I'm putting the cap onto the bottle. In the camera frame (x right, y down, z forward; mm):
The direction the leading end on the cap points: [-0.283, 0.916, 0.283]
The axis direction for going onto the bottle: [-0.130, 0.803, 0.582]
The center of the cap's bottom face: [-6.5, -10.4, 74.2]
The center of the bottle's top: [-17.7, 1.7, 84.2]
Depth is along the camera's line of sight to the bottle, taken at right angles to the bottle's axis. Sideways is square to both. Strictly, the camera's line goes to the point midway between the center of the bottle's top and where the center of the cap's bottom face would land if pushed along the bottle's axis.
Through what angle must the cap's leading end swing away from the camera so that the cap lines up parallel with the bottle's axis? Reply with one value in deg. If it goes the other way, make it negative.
17.3
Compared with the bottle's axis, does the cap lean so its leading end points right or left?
left
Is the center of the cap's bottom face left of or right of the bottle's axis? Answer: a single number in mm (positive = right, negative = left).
8.9
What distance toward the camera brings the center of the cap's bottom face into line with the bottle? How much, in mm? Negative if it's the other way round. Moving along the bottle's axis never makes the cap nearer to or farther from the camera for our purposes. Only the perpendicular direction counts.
-1.9
